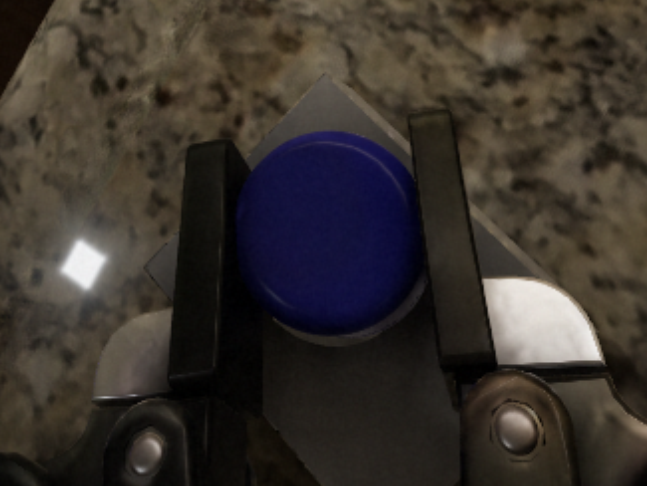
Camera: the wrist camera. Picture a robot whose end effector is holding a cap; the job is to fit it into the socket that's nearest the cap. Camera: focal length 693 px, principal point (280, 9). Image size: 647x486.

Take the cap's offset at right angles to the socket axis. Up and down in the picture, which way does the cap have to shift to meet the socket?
Down
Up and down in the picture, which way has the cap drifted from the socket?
Up
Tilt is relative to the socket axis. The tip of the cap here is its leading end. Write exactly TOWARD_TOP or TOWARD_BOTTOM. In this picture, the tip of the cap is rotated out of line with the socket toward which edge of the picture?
TOWARD_BOTTOM
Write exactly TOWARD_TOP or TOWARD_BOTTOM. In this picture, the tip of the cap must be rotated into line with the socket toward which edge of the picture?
TOWARD_TOP
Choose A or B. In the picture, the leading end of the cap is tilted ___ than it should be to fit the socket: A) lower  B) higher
A
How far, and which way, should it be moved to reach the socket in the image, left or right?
4 mm left
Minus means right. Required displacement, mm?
4 mm
